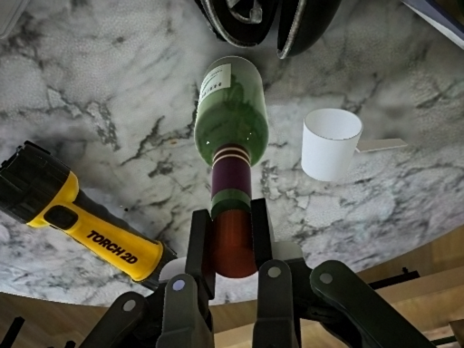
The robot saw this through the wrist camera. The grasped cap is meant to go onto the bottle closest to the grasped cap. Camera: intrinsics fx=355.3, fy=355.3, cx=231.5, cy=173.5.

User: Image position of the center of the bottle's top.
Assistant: [231, 214]
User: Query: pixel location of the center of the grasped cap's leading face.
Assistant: [235, 227]
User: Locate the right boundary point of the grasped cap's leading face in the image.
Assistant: [260, 227]
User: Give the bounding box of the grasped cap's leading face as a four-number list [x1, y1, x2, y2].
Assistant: [211, 209, 260, 243]
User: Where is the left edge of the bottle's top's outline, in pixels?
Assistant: [210, 214]
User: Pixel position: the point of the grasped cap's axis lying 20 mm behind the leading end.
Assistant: [235, 259]
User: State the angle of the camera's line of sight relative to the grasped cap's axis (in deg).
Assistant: 46°
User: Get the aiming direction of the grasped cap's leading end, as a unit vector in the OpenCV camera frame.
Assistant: [0.00, -0.61, 0.80]
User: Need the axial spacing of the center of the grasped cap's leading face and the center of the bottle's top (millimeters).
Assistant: 6.0 mm
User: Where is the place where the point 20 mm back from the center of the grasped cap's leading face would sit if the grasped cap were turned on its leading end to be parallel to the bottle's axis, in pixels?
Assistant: [235, 259]
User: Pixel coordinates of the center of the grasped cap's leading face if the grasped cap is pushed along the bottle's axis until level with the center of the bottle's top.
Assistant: [235, 218]
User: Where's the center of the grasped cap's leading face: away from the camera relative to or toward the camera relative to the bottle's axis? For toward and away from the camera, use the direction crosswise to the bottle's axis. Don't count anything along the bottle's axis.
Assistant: Away
